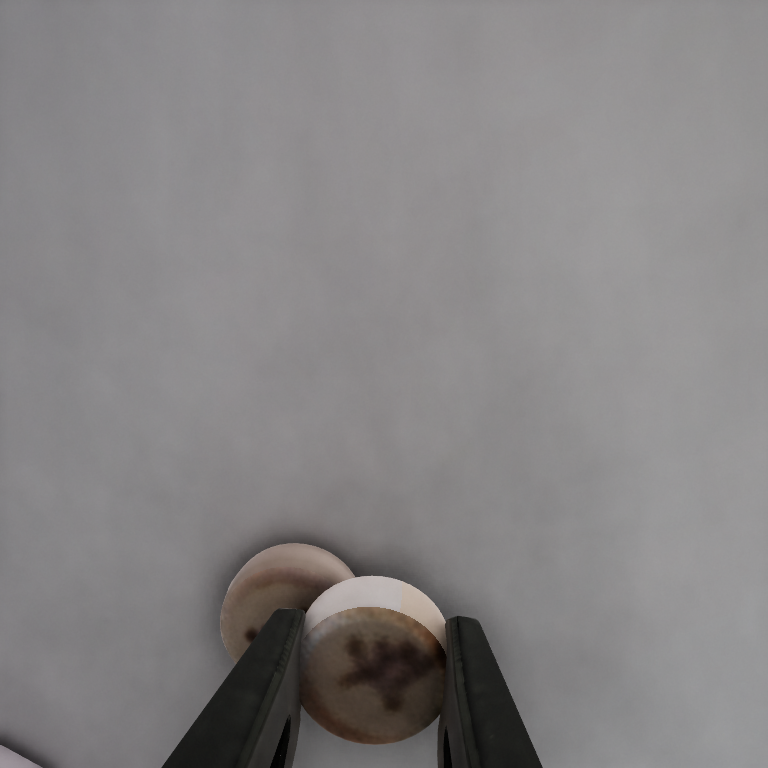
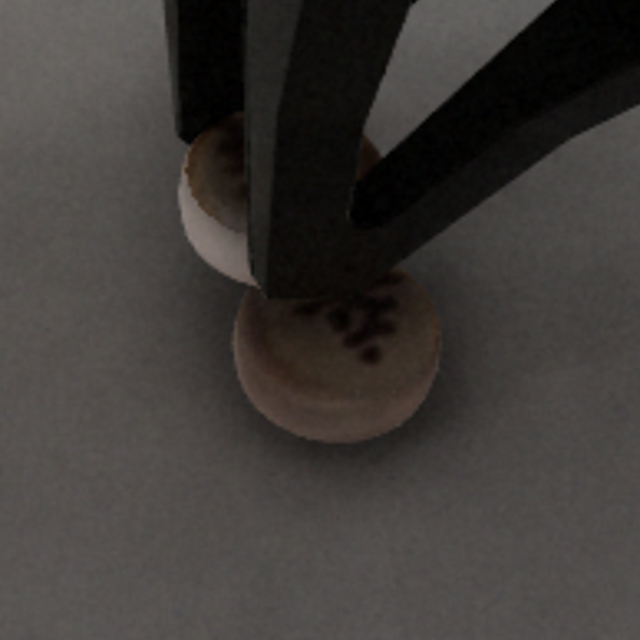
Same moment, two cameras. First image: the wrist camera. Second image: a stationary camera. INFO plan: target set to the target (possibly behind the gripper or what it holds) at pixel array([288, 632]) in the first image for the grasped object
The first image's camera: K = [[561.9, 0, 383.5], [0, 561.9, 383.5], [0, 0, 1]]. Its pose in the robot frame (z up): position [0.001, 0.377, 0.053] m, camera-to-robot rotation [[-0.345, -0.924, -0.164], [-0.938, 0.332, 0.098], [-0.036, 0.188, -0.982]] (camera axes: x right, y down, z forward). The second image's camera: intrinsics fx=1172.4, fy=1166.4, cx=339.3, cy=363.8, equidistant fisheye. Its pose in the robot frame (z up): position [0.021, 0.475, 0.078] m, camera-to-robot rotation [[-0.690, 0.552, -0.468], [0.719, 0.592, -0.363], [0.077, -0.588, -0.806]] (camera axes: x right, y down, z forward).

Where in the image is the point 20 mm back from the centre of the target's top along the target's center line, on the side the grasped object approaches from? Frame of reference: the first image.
(260, 716)
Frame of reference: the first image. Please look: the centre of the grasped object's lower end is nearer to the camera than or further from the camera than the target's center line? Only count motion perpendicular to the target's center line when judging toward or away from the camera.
nearer
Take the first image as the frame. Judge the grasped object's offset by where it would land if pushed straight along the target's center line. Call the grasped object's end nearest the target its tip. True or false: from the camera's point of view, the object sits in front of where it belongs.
True
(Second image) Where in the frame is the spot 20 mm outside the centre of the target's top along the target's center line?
(353, 210)
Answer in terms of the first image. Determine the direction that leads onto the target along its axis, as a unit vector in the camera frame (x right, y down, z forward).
[0.04, -0.19, 0.98]
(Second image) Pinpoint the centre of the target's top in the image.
(339, 318)
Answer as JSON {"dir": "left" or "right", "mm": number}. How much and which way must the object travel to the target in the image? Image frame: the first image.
{"dir": "left", "mm": 15.4}
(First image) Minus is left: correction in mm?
-15.4 mm
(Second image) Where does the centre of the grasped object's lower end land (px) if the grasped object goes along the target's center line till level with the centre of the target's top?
(281, 235)
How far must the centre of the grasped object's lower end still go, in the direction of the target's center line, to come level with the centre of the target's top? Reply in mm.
2.9 mm
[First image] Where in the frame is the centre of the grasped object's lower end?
(375, 639)
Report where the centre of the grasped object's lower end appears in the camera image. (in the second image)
(281, 220)
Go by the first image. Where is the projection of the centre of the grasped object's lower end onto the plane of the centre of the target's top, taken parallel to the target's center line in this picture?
(375, 629)
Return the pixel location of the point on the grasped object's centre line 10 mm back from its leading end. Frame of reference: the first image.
(371, 680)
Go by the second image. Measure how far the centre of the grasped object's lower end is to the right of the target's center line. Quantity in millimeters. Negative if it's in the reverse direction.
-8.6
